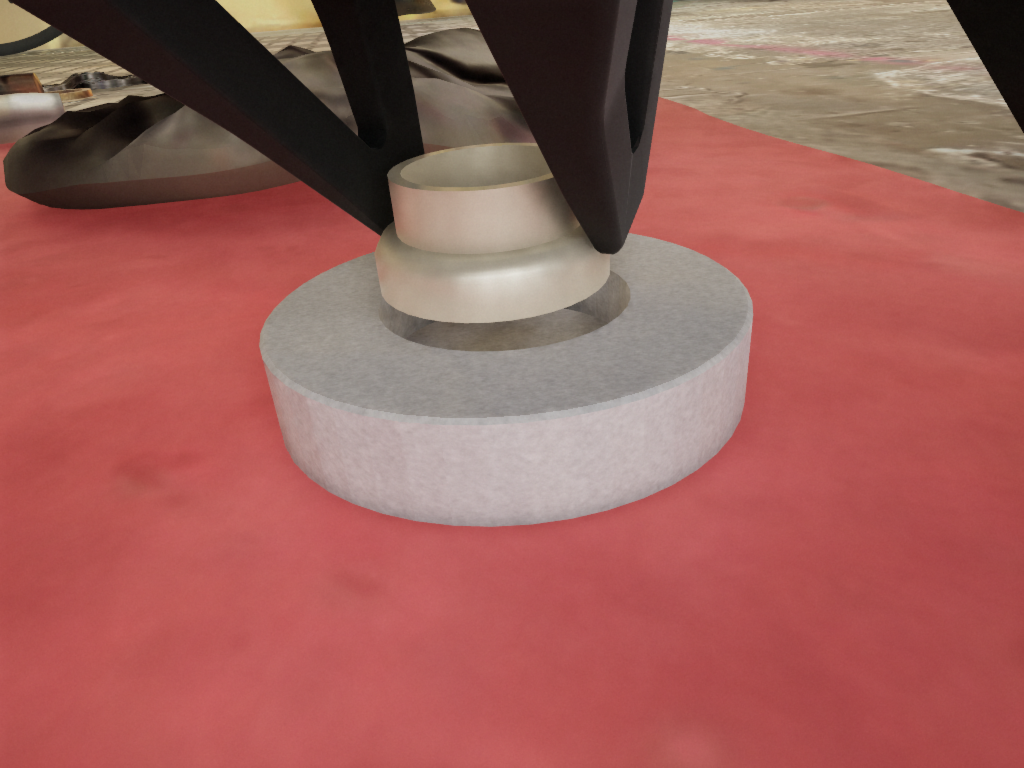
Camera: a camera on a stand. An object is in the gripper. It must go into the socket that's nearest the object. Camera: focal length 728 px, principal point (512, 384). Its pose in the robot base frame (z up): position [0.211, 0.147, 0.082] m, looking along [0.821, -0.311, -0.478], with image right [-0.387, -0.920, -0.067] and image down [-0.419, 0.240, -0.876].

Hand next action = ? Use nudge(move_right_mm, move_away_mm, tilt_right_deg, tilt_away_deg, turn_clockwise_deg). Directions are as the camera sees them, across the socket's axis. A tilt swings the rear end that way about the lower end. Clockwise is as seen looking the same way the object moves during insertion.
nudge(1.2, 1.8, 1, 1, 0)
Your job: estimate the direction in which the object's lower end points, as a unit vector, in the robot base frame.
[0.01, -0.02, -1.00]
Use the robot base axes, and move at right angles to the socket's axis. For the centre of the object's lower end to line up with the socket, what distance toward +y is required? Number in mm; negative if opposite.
-1.8
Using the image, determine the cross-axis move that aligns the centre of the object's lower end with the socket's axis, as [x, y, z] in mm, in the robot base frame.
[1.3, -1.8, 0.0]
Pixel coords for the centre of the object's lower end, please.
(494, 274)
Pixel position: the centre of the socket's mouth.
(504, 295)
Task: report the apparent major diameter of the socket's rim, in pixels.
252 px
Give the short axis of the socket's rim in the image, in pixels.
95 px
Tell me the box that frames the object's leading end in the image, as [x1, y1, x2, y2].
[381, 236, 609, 322]
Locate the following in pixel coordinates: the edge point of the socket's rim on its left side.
(378, 305)
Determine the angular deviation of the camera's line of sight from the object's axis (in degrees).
69°
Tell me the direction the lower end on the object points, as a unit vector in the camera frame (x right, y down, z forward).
[0.08, 0.87, 0.50]
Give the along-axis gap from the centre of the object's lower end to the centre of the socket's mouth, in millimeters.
4.7 mm
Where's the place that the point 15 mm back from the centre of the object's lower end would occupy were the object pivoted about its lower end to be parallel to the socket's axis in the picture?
(487, 183)
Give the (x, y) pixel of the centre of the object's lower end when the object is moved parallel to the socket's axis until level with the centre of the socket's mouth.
(497, 300)
